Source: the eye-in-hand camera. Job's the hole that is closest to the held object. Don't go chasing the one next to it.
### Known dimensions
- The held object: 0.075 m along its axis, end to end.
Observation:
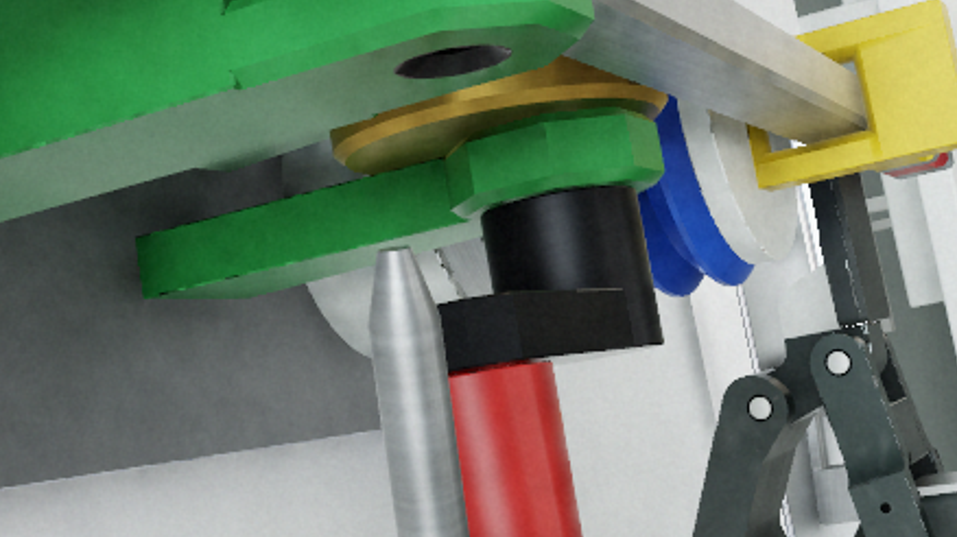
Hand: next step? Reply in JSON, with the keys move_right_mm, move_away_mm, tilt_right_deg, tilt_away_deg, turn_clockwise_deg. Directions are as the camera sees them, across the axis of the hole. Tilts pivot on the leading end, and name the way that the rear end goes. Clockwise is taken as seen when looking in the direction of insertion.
{"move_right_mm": 7.5, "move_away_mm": 6.8, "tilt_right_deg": 2, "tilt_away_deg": -15, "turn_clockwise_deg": 0}

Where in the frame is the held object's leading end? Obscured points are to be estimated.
[394, 248]

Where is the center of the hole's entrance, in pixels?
[453, 61]

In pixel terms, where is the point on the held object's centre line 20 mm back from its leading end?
[426, 484]

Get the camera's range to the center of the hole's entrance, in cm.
13.5 cm

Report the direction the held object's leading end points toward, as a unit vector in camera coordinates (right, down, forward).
[-0.13, -0.99, -0.10]

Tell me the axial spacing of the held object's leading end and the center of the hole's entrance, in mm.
16 mm

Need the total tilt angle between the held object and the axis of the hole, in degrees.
15°

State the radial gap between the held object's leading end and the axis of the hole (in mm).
10 mm
